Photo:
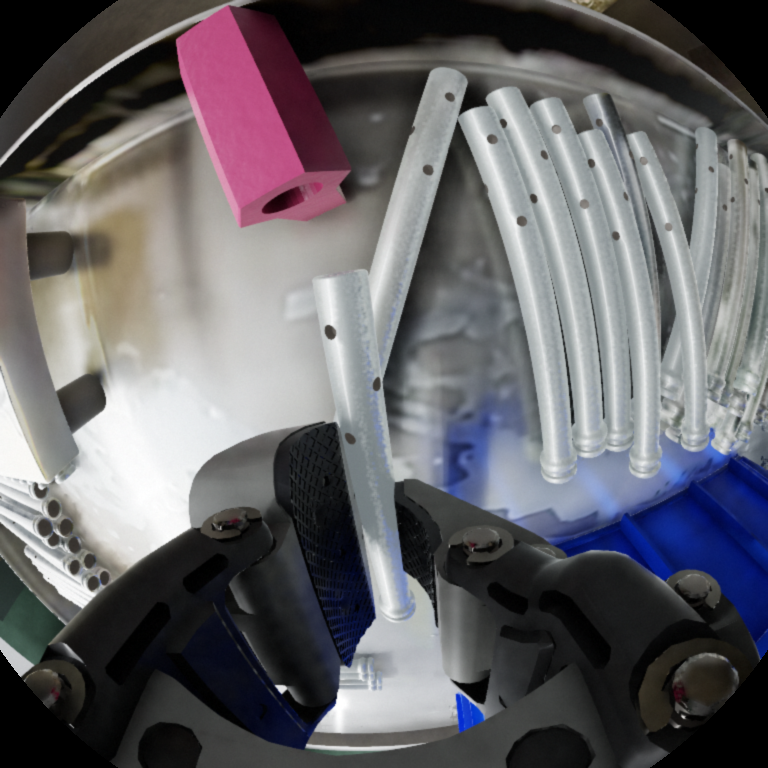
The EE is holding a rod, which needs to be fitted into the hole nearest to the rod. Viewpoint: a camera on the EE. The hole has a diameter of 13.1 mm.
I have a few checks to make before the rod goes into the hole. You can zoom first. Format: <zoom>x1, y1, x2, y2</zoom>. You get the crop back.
<zoom>160, 100, 580, 520</zoom>
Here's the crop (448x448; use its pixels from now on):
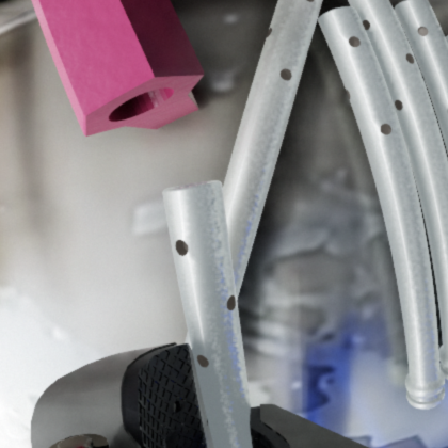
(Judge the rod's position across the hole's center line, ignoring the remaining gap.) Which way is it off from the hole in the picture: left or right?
Right
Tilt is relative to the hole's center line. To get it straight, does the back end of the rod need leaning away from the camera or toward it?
Toward the camera
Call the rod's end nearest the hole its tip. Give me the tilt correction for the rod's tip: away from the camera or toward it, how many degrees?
Away from the camera, 3°
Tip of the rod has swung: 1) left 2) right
2
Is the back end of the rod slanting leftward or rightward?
It slants leftward.
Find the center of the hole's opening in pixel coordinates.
(141, 104)
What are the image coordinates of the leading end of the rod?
(191, 184)
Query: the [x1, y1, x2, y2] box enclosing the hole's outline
[108, 87, 173, 121]
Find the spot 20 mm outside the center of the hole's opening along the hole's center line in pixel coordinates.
(183, 199)
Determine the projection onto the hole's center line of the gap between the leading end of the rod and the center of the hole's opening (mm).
18 mm
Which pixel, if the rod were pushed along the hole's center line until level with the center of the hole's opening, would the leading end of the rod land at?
(154, 99)
